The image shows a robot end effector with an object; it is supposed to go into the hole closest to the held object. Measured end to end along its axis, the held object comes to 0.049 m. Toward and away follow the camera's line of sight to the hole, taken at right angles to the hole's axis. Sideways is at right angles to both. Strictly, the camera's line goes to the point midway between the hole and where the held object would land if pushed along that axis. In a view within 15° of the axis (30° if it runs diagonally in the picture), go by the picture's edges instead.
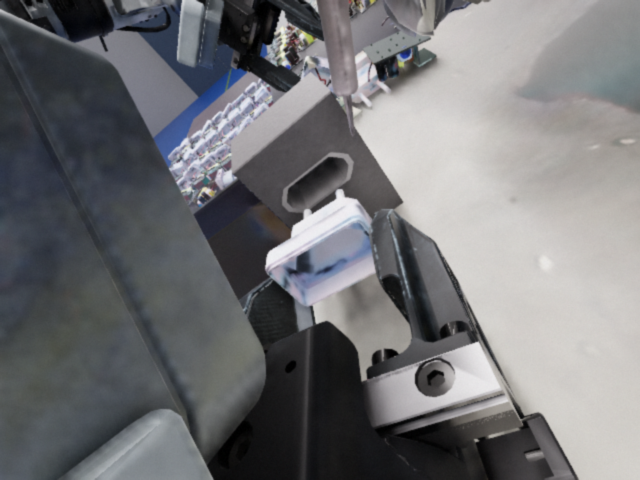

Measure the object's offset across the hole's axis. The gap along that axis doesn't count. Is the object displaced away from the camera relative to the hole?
Yes
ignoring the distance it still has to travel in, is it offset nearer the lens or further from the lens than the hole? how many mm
further from the lens, 3 mm
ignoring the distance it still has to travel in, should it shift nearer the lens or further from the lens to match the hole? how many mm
nearer the lens, 3 mm
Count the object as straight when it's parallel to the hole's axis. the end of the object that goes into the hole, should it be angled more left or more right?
left
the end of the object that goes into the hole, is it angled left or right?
right
